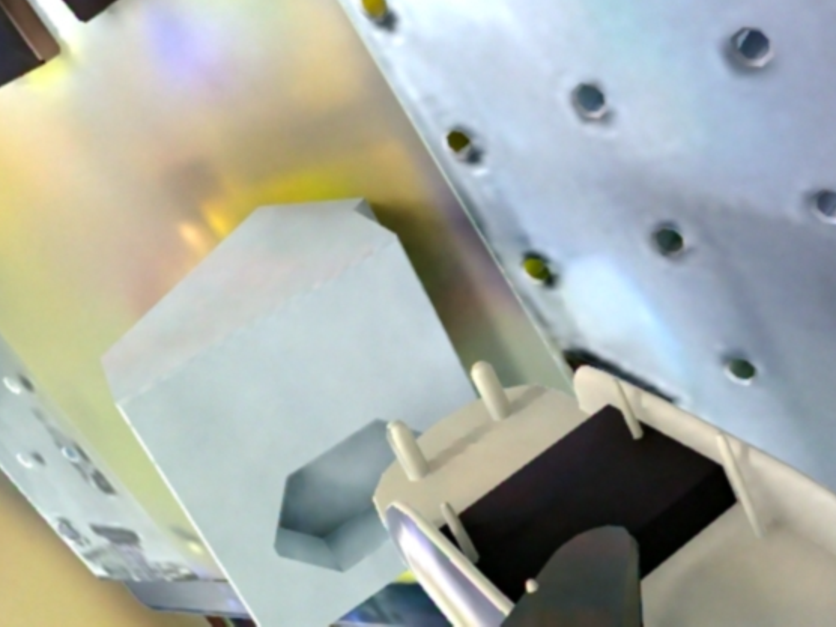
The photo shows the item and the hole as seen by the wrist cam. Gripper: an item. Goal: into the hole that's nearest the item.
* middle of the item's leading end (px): (438, 428)
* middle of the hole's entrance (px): (360, 495)
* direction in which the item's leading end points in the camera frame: [-0.44, -0.13, 0.89]
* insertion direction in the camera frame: [-0.40, -0.15, 0.91]
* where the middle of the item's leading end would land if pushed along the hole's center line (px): (396, 389)
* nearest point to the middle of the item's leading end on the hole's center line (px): (398, 546)
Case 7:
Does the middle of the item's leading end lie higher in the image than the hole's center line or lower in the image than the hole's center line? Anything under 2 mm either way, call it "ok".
higher
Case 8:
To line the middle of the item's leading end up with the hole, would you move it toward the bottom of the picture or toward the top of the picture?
down
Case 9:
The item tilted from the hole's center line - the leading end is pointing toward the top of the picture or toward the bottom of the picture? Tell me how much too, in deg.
down, 1°
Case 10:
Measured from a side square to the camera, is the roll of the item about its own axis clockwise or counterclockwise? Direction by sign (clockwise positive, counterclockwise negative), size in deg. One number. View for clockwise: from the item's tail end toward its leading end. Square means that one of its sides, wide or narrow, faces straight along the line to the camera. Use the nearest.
21
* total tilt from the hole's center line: 3°
